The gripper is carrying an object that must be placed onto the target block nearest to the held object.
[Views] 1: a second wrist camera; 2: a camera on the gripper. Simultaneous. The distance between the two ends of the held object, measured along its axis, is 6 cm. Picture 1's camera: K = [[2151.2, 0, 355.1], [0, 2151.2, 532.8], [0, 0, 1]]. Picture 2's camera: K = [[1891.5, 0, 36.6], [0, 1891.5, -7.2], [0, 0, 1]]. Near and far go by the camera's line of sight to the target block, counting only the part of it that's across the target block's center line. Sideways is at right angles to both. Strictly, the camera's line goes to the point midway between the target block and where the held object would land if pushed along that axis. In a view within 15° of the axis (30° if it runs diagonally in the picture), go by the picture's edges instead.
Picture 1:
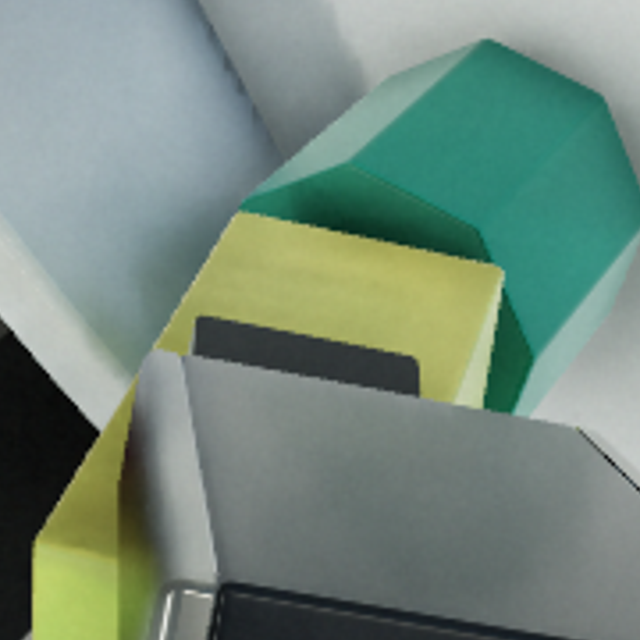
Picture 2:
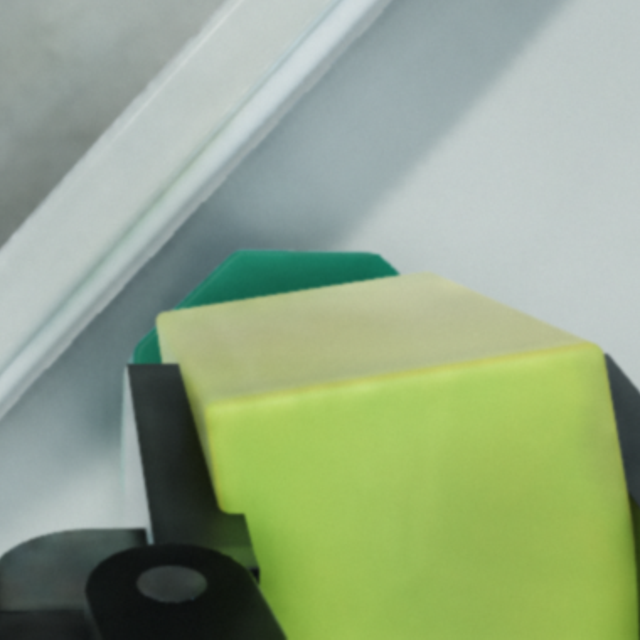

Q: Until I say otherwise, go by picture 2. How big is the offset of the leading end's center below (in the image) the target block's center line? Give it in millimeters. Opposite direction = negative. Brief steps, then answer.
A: Leading end at x=316, y=428, target block at x=309, y=426
Gap along the axis ≈ 4.4 mm
Pushed straight on, it lands at x=310, y=429
Its miss has a component of 3.3 px down in the image
Scale that way ≈ 9.61 px/mm
Offset = 3.3 / 9.61 = 0.3 mm
Answer: 0.3

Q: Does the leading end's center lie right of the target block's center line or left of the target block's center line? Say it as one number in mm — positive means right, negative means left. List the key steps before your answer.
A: Leading end at x=316, y=428, target block at x=309, y=426
Gap along the axis ≈ 4.4 mm
Pushed straight on, it lands at x=310, y=429
Its miss has a component of 1.1 px right
Scale that way ≈ 9.39 px/mm
Offset = 1.1 / 9.39 = 0.1 mm
Answer: 0.1

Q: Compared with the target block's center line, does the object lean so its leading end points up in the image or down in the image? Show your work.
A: Leading end at x=316, y=428
50 mm back along its center line: x=410, y=538
If it were straight, that would be at x=395, y=410
The difference has a component of 128.8 px down in the image
At about 13.16 px/mm, that's 128.8 / 13.16 = 9.8 mm
Its tail end leans asin(9.8 / 50) = 11° that way, so its leading end points up in the image
Answer: Up

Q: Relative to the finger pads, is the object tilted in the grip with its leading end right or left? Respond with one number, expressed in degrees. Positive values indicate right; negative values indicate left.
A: 1

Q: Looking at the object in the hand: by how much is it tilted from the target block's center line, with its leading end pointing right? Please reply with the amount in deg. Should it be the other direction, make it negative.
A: -1
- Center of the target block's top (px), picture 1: x=369, y=336
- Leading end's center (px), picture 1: x=355, y=355
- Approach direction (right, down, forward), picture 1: [0.42, -0.51, 0.75]
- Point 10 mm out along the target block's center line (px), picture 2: x=321, y=423
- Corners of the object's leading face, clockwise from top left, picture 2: x=153, y=312, x=433, y=268, x=479, y=545, x=197, y=589
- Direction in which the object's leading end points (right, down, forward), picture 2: [0.00, 0.06, 1.00]
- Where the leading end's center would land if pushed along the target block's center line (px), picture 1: x=372, y=337
